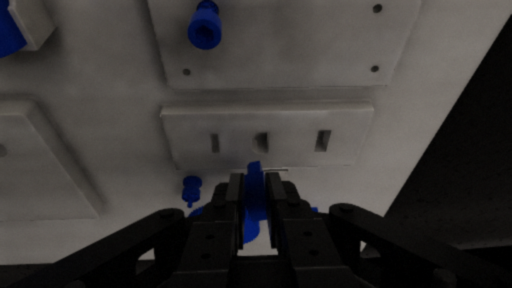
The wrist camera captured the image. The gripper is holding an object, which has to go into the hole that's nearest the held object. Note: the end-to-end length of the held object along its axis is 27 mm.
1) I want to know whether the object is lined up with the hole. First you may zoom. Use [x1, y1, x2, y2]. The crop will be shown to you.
[200, 120, 330, 250]
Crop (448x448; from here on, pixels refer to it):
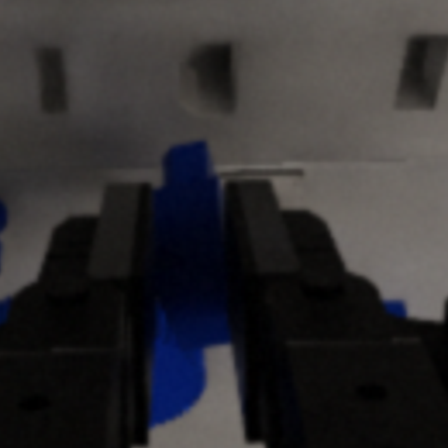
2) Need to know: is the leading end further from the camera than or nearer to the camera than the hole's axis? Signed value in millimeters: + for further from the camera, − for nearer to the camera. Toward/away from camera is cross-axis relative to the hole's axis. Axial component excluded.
7.4
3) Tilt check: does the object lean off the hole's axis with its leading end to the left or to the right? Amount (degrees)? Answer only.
0°
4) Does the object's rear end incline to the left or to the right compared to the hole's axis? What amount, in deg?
0°
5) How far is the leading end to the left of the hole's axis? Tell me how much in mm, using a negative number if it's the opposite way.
3.4
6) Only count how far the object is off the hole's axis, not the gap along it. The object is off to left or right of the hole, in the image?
Left
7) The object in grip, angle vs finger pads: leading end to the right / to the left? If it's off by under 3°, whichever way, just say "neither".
neither
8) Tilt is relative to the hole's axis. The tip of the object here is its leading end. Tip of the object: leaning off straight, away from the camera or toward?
Away
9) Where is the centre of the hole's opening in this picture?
[208, 81]
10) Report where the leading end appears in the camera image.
[194, 177]
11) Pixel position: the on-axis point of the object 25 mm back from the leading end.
[200, 298]
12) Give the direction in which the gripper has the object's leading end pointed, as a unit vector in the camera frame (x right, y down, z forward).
[-0.04, -0.68, 0.74]
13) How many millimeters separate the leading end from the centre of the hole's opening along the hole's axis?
14.9 mm
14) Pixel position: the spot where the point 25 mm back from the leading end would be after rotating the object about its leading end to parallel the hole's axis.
[201, 306]
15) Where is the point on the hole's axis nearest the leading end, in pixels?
[213, 148]
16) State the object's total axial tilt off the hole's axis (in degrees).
5°
